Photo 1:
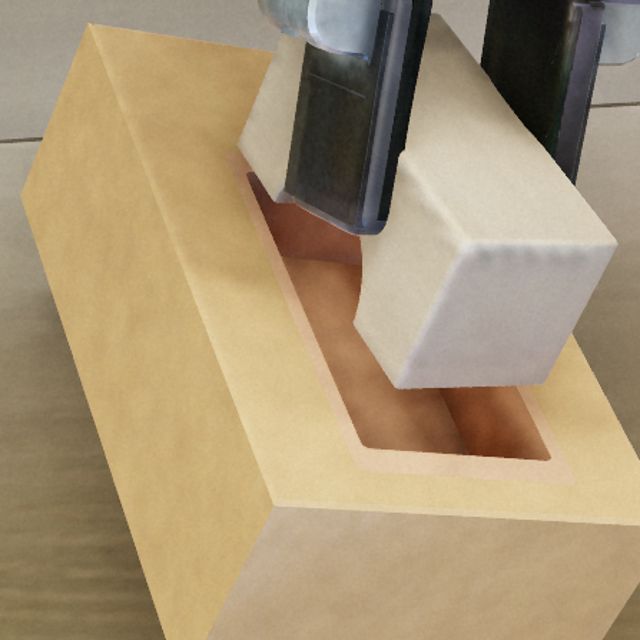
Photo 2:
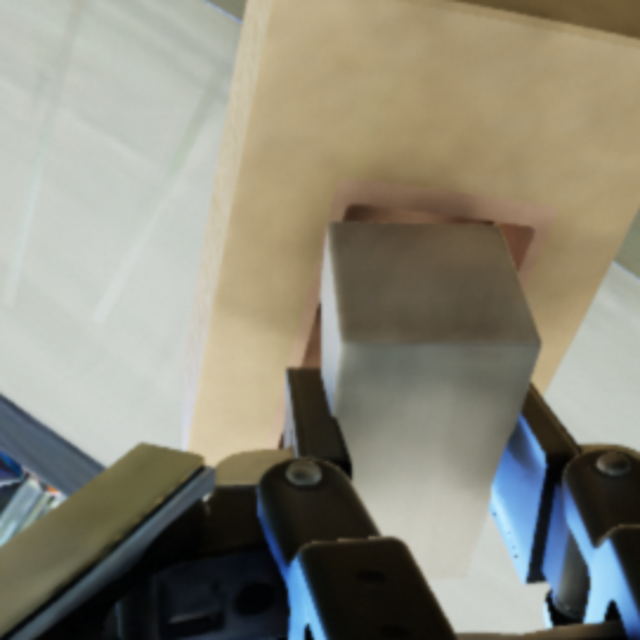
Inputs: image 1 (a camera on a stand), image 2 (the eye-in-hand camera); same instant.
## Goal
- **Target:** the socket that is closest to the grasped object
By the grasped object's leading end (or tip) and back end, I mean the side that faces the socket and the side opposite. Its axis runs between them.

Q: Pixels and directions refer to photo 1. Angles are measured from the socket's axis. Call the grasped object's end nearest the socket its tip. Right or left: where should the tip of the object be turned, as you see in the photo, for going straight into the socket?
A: left
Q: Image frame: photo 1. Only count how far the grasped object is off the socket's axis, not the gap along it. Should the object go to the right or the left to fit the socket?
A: It should go to the right.
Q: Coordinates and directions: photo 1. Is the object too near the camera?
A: No
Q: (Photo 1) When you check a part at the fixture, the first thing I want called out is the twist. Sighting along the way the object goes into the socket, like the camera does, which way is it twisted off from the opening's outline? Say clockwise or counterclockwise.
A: counterclockwise
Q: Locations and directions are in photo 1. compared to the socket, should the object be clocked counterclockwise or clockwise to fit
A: clockwise
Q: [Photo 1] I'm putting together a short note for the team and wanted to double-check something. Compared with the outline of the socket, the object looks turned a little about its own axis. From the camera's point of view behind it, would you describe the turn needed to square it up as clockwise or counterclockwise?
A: Clockwise
